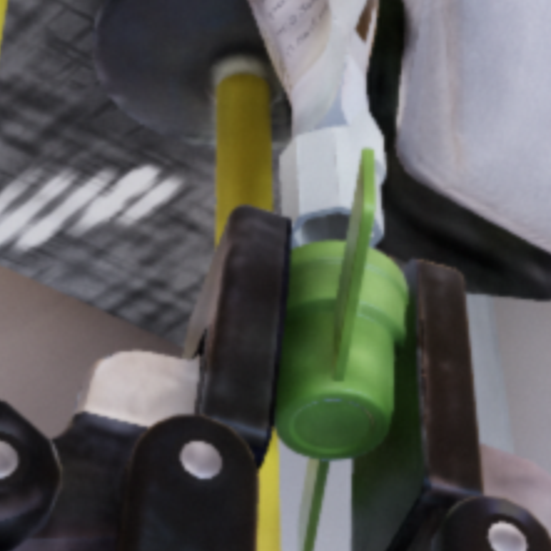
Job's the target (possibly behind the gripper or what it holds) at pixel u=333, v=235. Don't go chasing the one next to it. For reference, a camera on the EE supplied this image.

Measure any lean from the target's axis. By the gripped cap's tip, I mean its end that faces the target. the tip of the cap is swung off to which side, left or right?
right

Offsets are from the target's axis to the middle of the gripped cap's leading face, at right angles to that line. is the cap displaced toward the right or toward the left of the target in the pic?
toward the left

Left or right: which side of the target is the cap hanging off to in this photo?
left

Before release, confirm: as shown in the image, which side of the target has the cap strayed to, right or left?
Left

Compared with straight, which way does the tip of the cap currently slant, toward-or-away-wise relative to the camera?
Away from the camera

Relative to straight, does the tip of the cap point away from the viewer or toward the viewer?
away
